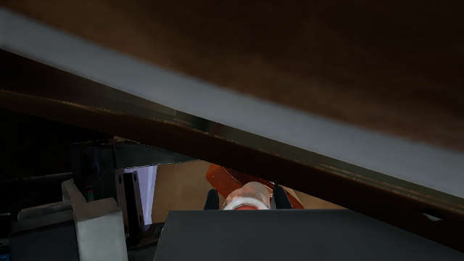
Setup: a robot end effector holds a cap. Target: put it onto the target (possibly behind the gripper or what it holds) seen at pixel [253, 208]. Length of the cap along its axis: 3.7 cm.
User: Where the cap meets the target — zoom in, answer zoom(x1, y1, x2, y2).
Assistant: zoom(200, 160, 300, 260)
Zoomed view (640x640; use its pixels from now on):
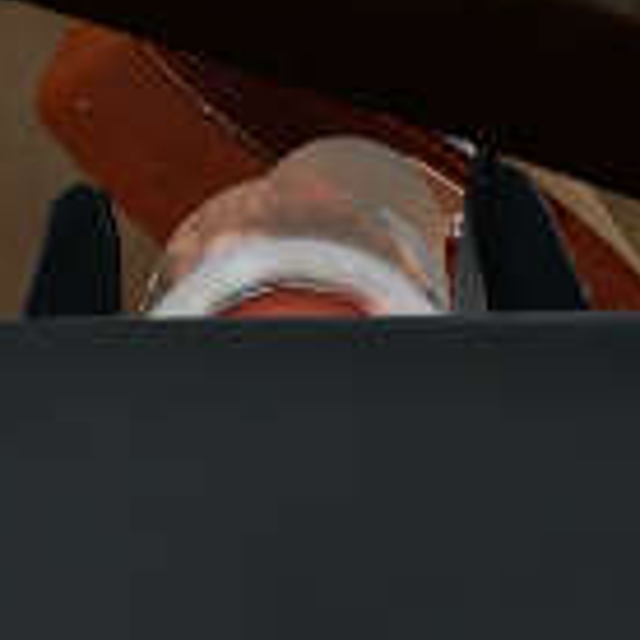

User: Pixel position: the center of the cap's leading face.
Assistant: (288, 318)

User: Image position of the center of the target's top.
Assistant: (339, 309)

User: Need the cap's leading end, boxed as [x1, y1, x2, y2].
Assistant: [148, 176, 429, 462]

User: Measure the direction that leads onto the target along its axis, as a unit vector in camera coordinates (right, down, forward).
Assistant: [0.08, 0.02, 1.00]

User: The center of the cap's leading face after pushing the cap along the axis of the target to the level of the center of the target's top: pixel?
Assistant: (289, 311)

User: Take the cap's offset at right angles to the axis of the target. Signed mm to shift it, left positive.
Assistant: -4.1 mm

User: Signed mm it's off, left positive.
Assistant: 4.1 mm

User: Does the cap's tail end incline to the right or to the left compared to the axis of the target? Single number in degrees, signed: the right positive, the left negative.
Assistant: 3

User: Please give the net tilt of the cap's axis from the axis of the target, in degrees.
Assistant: 5°

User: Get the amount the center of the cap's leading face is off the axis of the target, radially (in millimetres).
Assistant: 4.1 mm
